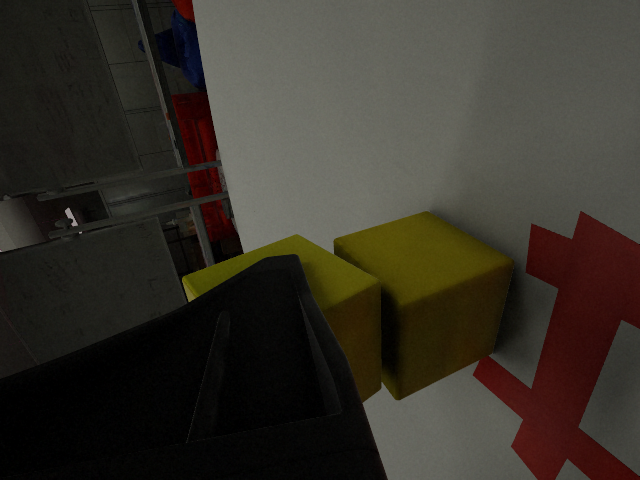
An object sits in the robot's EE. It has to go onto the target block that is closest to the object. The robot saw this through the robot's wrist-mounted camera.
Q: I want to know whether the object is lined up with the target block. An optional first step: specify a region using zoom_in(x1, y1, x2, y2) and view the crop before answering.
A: zoom_in(240, 60, 630, 450)
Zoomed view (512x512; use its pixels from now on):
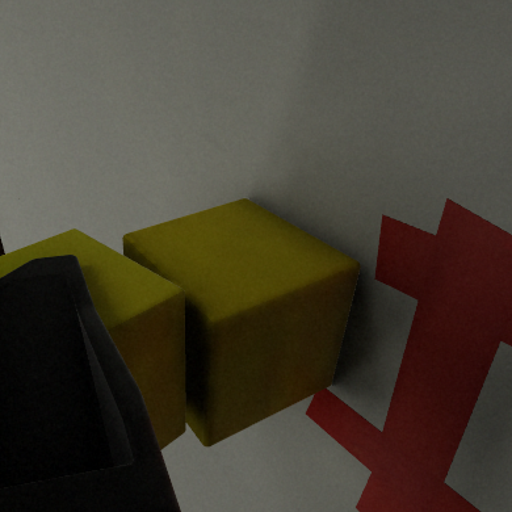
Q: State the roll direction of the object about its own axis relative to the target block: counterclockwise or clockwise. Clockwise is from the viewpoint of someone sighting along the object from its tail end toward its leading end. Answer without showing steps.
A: Counterclockwise
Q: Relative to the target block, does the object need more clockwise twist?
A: Yes.
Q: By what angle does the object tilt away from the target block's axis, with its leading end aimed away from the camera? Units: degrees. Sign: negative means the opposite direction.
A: +9.8
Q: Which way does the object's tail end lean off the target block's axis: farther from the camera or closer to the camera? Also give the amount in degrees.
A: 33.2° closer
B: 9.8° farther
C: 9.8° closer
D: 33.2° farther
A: C
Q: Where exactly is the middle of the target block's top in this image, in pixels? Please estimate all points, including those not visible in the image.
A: (160, 336)
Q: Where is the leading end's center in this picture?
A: (128, 323)
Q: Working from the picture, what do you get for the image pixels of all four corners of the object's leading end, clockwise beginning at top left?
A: (75, 226), (187, 287), (188, 432), (90, 347)
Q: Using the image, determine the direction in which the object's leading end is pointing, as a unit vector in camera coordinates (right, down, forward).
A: [0.80, -0.32, 0.50]
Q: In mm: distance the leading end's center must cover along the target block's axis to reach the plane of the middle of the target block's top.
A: 8.3 mm
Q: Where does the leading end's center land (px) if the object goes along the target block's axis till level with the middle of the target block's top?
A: (152, 315)
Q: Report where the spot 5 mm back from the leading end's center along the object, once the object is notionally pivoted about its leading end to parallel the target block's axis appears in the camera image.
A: (113, 329)
